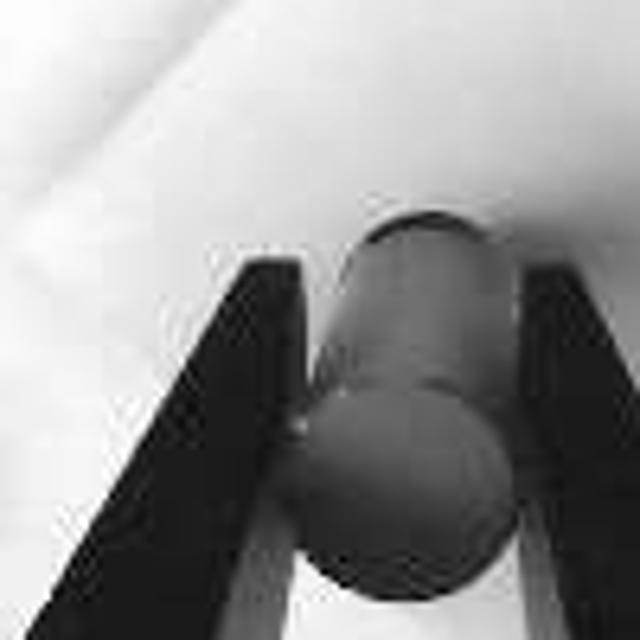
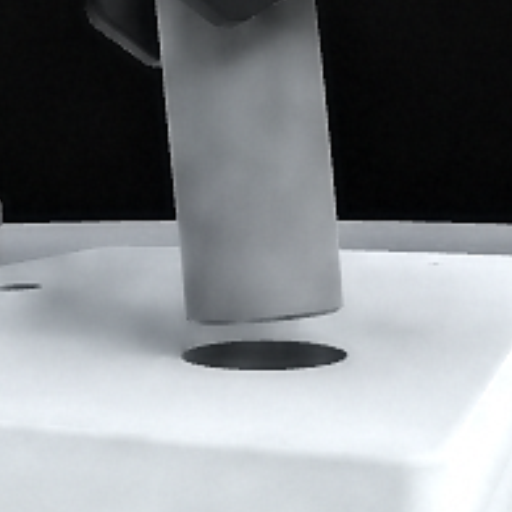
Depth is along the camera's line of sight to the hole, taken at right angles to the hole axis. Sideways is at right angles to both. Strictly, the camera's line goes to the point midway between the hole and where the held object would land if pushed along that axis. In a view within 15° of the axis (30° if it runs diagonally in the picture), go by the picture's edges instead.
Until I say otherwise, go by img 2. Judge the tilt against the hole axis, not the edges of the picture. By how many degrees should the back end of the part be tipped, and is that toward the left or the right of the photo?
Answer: 4°, toward the right.

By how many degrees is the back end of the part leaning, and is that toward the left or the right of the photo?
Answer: 4°, toward the left.

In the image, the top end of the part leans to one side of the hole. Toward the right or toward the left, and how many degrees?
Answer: Toward the left, 4°

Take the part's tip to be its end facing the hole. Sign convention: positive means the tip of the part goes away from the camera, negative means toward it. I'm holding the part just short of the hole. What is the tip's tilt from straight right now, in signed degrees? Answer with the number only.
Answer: -3

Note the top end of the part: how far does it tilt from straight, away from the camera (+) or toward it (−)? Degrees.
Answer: 3°

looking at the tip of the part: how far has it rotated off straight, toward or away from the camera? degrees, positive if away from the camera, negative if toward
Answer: -3°
